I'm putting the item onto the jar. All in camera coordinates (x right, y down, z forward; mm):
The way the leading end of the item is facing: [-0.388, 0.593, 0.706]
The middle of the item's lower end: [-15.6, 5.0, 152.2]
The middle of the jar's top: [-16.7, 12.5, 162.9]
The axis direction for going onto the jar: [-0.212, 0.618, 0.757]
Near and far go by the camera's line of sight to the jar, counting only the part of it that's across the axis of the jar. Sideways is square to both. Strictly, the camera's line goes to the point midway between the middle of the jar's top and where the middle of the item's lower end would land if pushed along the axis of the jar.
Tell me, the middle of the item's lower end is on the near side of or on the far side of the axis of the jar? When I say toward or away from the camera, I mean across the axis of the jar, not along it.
Near side

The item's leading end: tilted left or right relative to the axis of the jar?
Left

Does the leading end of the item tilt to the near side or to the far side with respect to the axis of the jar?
Near side

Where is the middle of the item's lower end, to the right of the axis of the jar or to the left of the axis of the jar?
Left
